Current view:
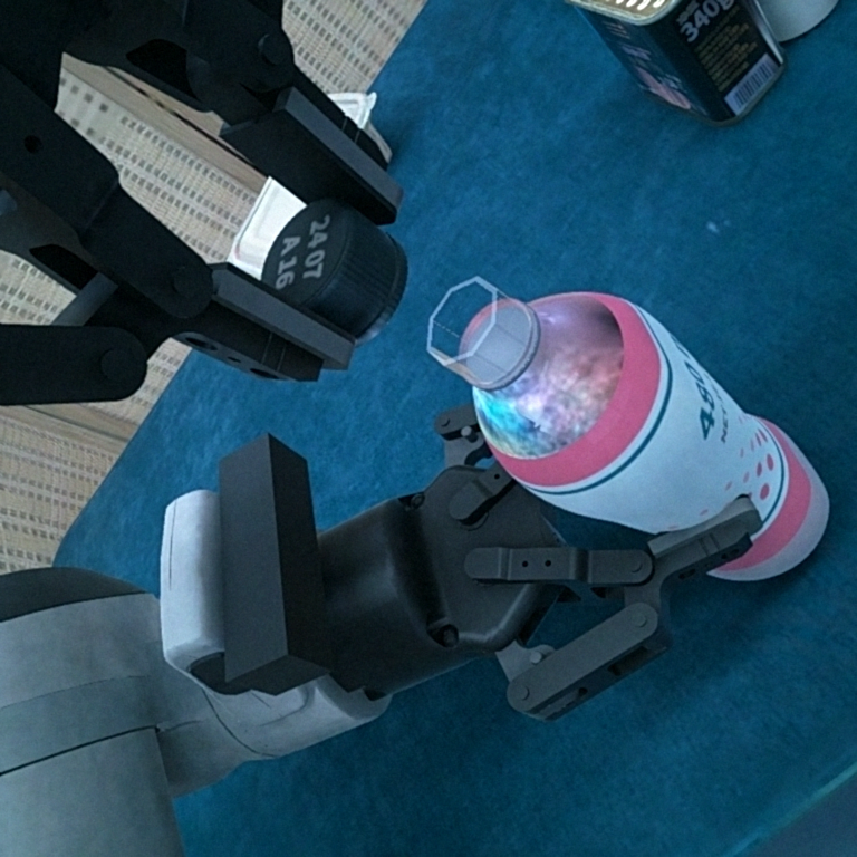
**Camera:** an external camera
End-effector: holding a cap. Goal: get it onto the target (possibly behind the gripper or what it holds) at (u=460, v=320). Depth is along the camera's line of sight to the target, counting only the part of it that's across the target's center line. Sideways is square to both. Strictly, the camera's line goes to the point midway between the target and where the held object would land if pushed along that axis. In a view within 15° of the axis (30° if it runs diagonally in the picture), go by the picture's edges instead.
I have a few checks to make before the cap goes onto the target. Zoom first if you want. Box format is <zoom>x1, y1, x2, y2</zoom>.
<zoom>230, 80, 560, 410</zoom>
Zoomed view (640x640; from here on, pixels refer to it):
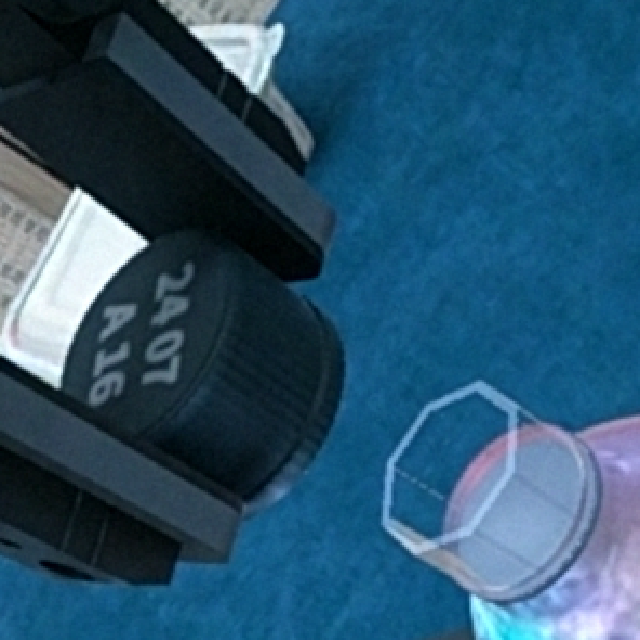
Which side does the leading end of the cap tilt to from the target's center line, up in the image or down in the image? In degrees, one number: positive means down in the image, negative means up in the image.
+3
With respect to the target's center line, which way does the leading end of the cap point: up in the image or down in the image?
Down
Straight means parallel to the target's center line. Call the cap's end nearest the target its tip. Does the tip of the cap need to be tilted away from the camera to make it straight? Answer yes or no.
no
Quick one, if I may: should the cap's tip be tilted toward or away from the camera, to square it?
Toward
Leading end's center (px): x=249, y=414
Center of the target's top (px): x=447, y=466
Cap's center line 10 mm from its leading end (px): x=192, y=375
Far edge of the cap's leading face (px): x=190, y=374
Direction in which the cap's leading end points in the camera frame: [0.60, 0.33, 0.73]
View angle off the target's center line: 51°
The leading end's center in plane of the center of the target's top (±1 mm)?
No
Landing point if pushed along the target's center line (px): x=412, y=511
